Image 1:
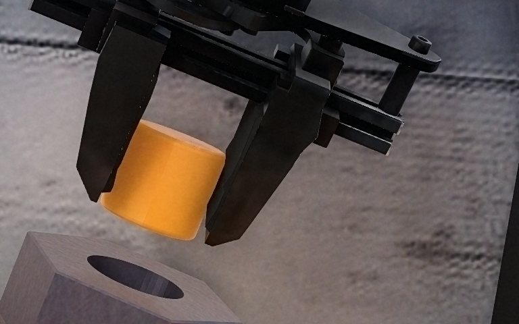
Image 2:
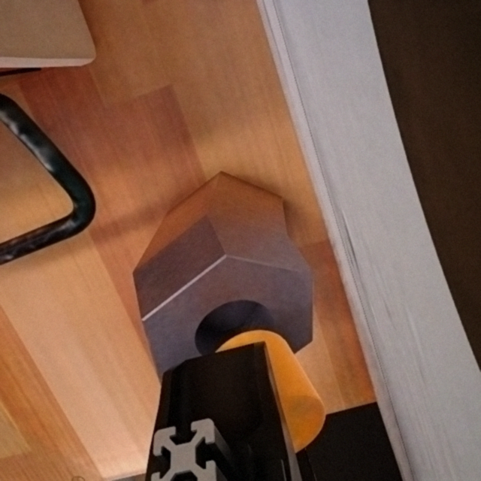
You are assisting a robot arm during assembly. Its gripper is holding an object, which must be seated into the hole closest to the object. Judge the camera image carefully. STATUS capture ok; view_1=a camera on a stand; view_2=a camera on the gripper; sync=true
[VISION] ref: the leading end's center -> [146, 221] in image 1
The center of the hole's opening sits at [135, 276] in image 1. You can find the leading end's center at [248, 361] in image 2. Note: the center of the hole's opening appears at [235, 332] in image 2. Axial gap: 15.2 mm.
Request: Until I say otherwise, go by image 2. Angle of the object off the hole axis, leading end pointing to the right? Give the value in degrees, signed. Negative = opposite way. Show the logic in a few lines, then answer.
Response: Leading end at [248, 361]
10 mm back along its center line: [260, 387]
If it were straight, that would be at [259, 388]
The difference has a component of 1.7 px to the right
At about 3.56 px/mm, that's 1.7 / 3.56 = 0.5 mm
Its back end leans asin(0.5 / 10) = 3° that way, so its leading end points to the left
Answer: -3
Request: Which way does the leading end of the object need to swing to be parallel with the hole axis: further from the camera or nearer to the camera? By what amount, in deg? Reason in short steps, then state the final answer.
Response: If it were straight, the object would be seen about 52° from end-on
It's seen about 52° from end-on
Its back end leans 52 - 52 = 0°
Answer: 0 degrees
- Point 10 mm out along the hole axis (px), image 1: [149, 243]
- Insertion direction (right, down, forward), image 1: [-0.38, 0.92, 0.13]
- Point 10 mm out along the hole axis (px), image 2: [245, 354]
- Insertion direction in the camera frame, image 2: [-0.30, -0.55, 0.78]
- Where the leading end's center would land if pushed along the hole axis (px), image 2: [233, 326]
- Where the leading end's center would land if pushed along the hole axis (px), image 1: [125, 272]
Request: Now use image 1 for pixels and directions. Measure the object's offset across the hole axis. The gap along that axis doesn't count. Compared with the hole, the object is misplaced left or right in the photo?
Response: Left
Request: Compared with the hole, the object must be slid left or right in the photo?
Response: Right
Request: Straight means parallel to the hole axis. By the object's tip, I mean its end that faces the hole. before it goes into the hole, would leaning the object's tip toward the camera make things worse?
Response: yes
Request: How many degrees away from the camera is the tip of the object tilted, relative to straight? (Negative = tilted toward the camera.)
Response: -3°
